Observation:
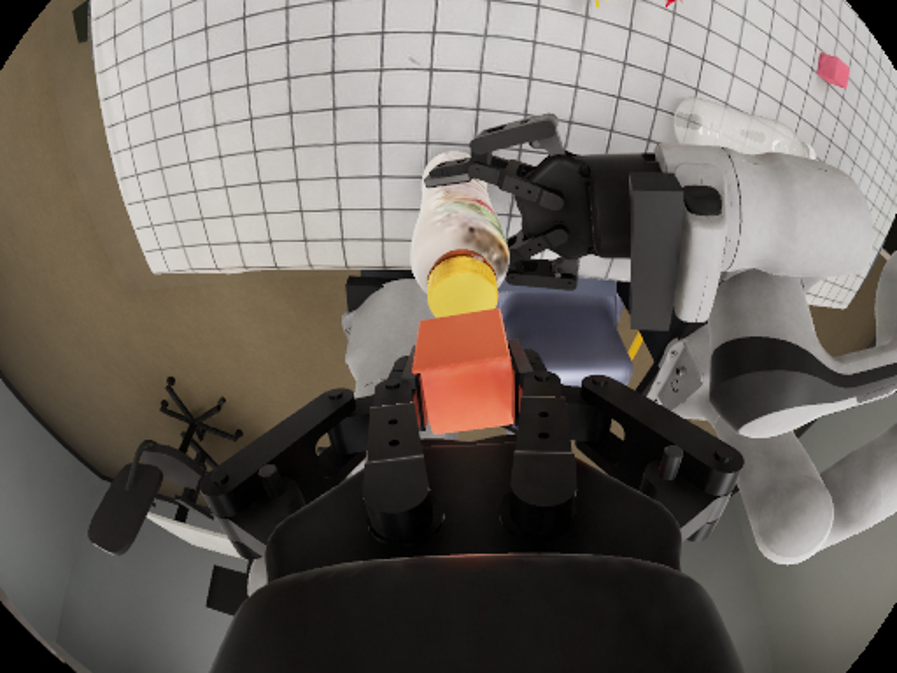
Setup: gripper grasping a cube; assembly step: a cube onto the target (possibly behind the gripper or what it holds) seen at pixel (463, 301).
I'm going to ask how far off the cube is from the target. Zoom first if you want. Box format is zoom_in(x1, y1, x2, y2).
zoom_in(320, 220, 600, 500)
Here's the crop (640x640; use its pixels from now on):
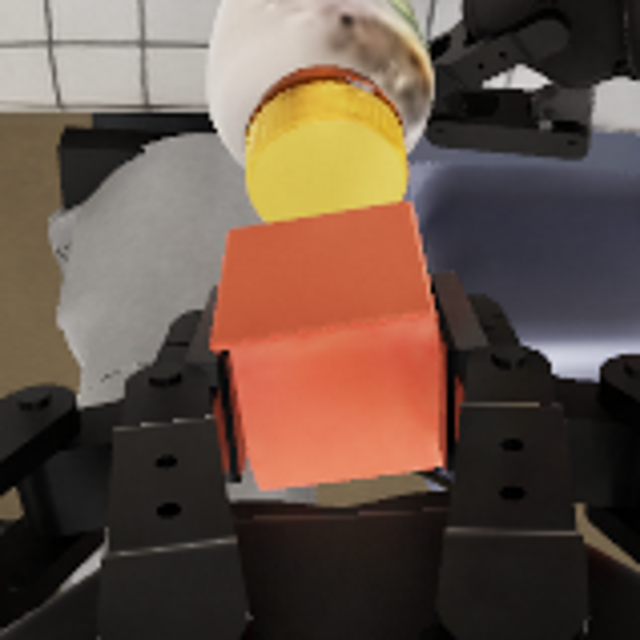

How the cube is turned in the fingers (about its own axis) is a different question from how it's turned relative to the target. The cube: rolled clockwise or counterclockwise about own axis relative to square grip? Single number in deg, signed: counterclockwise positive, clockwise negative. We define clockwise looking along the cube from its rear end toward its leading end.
7

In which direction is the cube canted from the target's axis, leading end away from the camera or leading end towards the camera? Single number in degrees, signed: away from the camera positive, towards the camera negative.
9

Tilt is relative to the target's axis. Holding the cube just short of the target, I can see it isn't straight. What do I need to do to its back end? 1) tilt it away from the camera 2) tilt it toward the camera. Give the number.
1

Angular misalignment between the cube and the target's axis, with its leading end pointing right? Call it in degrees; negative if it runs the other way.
1

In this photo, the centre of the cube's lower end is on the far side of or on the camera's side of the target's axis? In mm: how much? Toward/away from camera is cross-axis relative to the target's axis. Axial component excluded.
3.5 mm to the camera's side
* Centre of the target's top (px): (327, 186)
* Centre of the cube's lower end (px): (333, 288)
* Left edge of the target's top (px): (247, 191)
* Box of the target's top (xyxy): [248, 119, 407, 245]
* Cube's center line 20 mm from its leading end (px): (336, 354)
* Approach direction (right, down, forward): [-0.01, -0.68, 0.73]
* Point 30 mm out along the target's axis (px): (333, 274)
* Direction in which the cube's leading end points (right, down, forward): [0.01, -0.56, 0.83]
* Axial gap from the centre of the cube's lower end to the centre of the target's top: 37.4 mm
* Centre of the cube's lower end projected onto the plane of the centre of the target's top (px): (326, 174)
